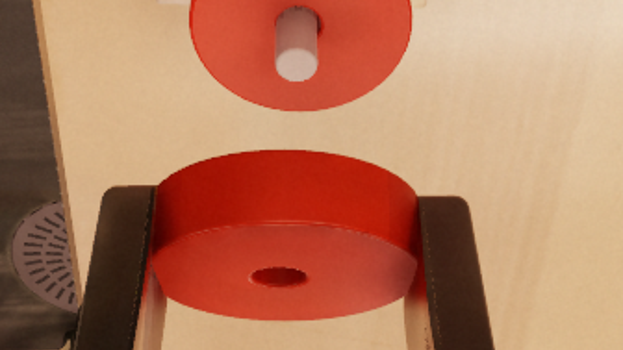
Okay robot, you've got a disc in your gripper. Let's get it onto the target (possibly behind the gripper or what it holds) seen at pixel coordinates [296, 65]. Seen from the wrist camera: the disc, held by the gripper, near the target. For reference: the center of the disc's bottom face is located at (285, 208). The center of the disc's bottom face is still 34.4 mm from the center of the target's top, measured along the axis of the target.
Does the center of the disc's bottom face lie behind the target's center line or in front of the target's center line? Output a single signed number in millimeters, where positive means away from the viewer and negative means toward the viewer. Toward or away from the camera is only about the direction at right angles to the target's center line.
-2.0
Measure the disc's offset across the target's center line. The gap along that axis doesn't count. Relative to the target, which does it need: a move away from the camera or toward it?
away
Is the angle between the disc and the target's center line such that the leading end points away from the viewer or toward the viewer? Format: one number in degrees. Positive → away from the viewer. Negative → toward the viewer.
-22
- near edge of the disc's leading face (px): (283, 147)
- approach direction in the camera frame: [-0.03, -0.68, 0.73]
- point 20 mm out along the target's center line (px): (297, 149)
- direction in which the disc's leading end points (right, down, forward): [-0.01, -0.90, 0.43]
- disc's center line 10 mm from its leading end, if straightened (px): (285, 261)
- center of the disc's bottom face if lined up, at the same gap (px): (298, 218)
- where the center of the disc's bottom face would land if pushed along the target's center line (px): (284, 55)
